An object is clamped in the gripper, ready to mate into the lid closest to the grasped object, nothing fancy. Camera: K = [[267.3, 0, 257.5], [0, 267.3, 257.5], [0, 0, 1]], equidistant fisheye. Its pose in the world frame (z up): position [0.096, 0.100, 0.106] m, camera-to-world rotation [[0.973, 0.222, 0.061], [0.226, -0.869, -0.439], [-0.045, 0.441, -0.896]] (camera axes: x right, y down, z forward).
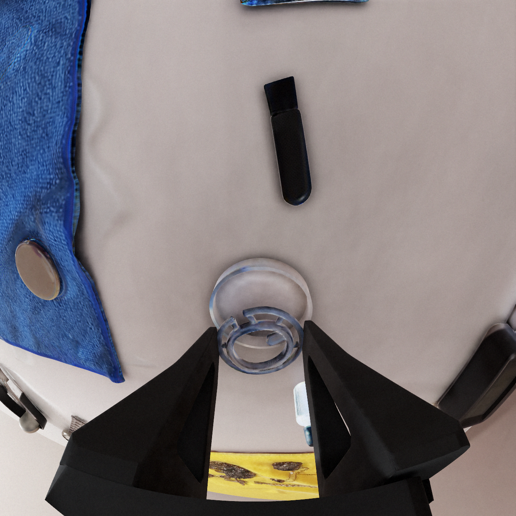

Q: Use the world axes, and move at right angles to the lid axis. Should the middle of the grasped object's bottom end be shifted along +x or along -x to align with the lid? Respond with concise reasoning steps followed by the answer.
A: Move right ≈ 0.1 mm, along [0.98, 0.19, 0.00]
Move farther from the camera ≈ -7.0 mm, along [0.19, -0.98, 0.00]
x: 0.1 × 0.98 + -7.0 × 0.19 = -1.2 mm
Answer: -x
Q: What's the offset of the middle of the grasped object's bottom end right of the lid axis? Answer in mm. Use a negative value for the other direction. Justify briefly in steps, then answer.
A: Leading end at (258, 341), lid at (260, 312)
Gap along the axis ≈ 12.3 mm
Pushed straight in, it lands at (259, 323)
Its miss has a component of 0.2 px left
Scale that way ≈ 2.16 px/mm
Offset = 0.2 / 2.16 = 0.1 mm
Answer: -0.1
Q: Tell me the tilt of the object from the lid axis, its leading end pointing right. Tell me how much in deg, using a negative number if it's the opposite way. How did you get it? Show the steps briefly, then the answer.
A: Leading end at (258, 341)
10 mm back along its center line: (258, 358)
If it were straight, that would be at (257, 358)
The difference has a component of 1.3 px right
At about 2.46 px/mm, that's 1.3 / 2.46 = 0.5 mm
Its back end leans asin(0.5 / 10) = 3° that way, so its leading end points left
Answer: -3
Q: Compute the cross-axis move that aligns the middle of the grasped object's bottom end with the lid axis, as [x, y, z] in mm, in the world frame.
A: [-1.2, 6.9, 0.0]
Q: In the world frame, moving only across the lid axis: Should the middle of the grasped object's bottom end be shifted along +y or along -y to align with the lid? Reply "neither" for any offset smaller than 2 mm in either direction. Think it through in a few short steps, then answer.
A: Move right ≈ 0.1 mm, along [0.98, 0.19, 0.00]
Move farther from the camera ≈ -7.0 mm, along [0.19, -0.98, 0.00]
y: 0.1 × 0.19 + -7.0 × -0.98 = 6.9 mm
Answer: +y
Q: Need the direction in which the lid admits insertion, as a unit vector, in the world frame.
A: [0.00, 0.00, -1.00]
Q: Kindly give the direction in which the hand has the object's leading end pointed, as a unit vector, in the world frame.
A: [-0.05, -0.03, -1.00]
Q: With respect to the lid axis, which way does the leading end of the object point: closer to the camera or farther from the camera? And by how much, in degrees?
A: 1 degree farther
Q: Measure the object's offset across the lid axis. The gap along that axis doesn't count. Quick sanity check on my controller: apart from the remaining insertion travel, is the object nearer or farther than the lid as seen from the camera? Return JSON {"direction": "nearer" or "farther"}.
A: {"direction": "farther"}
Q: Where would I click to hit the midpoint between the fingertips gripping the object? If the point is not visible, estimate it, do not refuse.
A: (260, 334)
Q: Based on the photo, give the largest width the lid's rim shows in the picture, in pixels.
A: 97
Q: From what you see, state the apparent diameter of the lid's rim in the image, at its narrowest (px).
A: 76
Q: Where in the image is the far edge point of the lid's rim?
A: (258, 346)
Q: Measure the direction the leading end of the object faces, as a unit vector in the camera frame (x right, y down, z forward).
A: [-0.01, -0.42, 0.91]
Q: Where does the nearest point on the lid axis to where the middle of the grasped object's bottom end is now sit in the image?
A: (259, 330)
